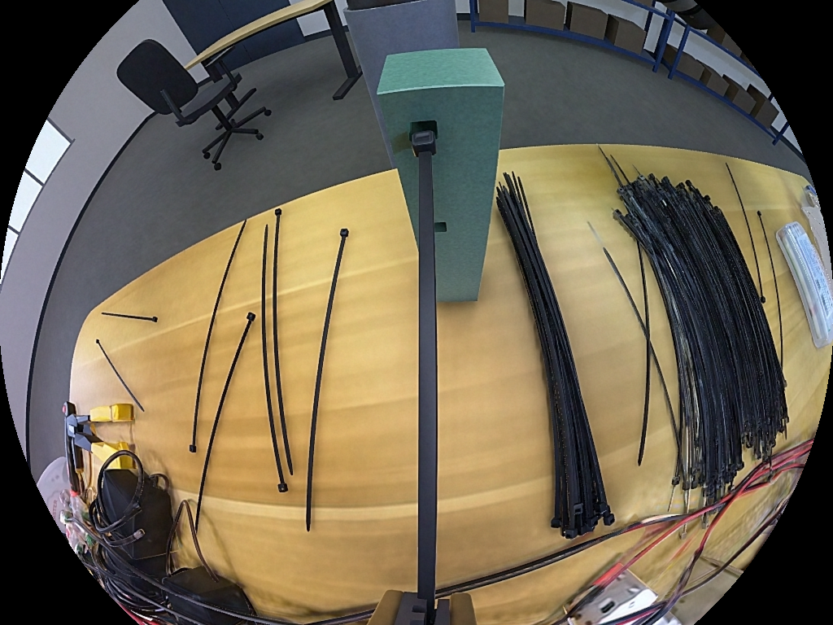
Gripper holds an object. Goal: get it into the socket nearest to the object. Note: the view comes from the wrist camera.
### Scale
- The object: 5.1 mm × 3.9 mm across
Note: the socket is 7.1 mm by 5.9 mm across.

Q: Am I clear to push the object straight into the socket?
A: Not yet. Twist the object 5 degrees clockwise, as seen from its rear end. Then push it straight in.
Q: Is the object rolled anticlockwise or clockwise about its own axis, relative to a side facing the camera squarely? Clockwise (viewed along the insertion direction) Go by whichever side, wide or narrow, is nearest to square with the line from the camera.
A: Anticlockwise
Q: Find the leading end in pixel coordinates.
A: [424, 136]
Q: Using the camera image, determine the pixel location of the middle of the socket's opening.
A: [422, 131]
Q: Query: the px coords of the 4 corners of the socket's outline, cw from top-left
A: [405, 122], [436, 120], [438, 139], [409, 141]
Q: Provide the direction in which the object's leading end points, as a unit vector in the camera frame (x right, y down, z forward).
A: [0.00, -0.95, 0.31]
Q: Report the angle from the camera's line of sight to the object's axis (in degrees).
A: 37 degrees
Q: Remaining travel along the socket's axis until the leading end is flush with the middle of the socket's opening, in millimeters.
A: 2.5 mm
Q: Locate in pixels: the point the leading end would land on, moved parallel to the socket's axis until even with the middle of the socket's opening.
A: [424, 131]
